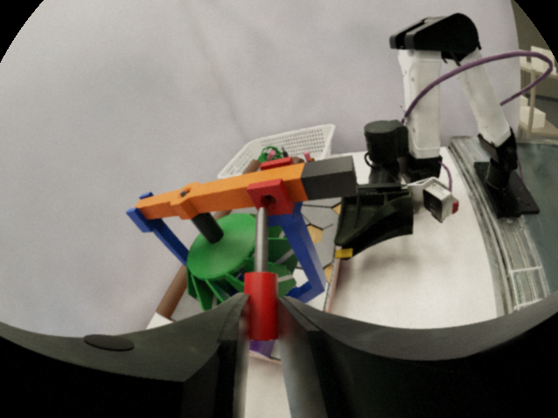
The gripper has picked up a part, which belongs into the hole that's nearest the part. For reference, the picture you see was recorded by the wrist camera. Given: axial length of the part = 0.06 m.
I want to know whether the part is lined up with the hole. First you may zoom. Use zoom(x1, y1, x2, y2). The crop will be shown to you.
zoom(200, 170, 300, 270)
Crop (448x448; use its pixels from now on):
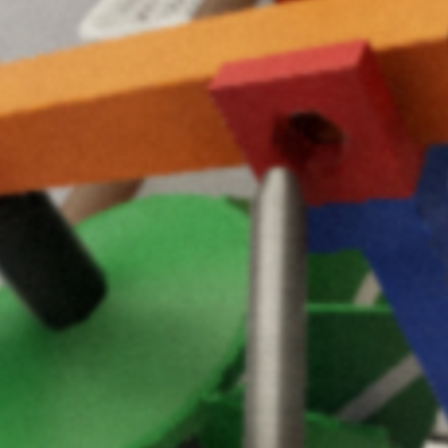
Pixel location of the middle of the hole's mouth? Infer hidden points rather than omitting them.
[309, 142]
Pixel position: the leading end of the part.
[279, 172]
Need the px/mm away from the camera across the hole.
6.5
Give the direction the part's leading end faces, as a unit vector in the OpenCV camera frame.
[-0.01, -0.90, 0.44]
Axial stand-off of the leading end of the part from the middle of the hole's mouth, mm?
2.6 mm
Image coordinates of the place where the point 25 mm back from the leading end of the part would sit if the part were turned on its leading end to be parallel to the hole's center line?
[197, 355]
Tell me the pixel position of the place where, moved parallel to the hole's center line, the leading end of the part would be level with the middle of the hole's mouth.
[287, 156]
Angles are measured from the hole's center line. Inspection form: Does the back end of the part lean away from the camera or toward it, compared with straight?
The back end leans 14° away from the camera.
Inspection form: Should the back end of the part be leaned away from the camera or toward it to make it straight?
The back end should be leaned 14° toward the camera.
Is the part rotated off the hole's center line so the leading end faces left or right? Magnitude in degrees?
Left, 20°
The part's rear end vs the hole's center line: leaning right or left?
Right
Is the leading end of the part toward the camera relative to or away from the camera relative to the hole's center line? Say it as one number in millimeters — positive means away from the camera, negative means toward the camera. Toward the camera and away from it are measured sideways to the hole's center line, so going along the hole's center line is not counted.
3.4
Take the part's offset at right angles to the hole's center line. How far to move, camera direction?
3.4 mm toward the camera.
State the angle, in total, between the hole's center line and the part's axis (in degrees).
25°
